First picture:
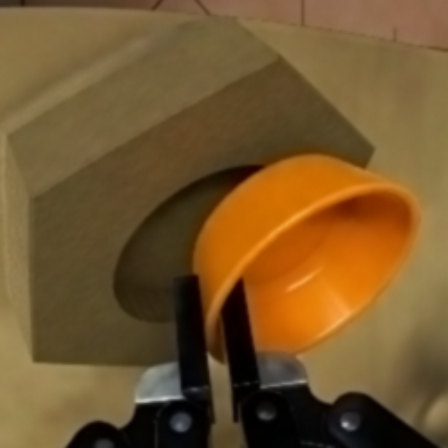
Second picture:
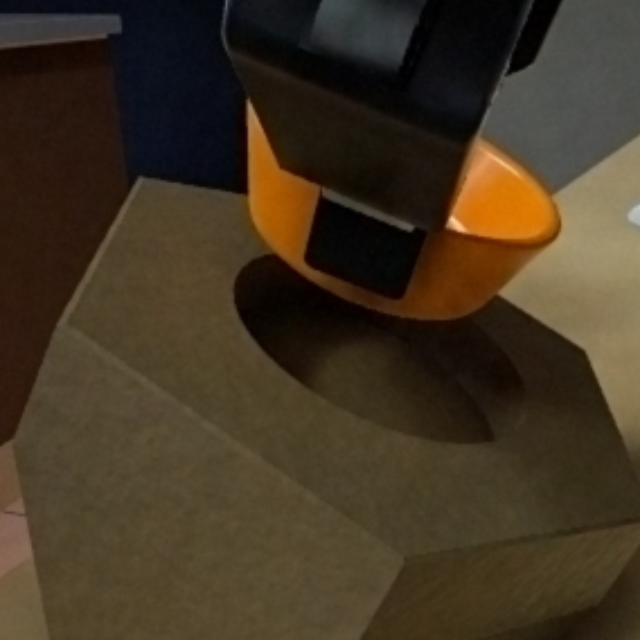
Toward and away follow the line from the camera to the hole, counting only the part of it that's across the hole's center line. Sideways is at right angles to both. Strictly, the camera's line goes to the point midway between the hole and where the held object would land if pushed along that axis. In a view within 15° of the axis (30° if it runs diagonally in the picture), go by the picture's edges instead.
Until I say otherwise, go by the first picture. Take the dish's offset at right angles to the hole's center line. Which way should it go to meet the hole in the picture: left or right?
Left

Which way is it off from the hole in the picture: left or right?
Right

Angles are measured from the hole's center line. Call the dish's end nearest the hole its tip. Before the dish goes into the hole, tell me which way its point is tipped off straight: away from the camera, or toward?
Away

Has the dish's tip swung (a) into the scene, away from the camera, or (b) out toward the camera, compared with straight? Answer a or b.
a

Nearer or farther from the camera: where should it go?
farther

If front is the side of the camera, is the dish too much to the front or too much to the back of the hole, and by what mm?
Too much to the front, 4.5 mm.

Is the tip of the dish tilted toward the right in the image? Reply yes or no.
yes

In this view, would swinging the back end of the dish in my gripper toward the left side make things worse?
Yes

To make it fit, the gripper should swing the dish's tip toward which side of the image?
Left
